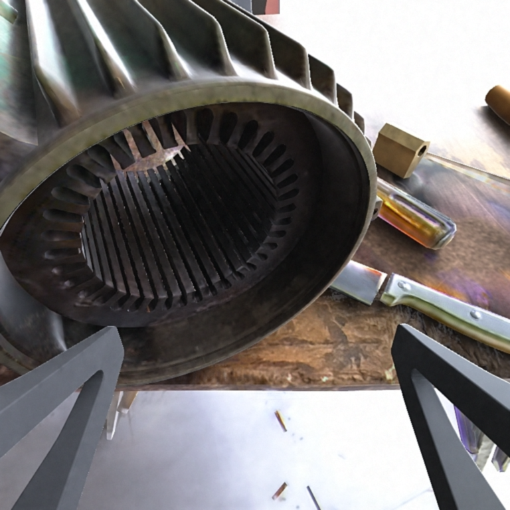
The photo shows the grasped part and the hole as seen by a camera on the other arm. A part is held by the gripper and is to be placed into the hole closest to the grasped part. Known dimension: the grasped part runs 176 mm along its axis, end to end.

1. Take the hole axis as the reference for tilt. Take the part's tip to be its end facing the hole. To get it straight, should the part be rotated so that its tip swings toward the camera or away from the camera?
Away from the camera
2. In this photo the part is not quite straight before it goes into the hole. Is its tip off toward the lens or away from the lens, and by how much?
Toward the lens, 8°
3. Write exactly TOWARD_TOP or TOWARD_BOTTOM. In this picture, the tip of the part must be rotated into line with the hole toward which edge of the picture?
TOWARD_TOP
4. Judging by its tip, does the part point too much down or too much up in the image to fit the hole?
down
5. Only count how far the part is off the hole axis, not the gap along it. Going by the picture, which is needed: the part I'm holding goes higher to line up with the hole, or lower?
higher
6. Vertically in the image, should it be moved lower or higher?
Higher
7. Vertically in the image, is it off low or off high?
Low
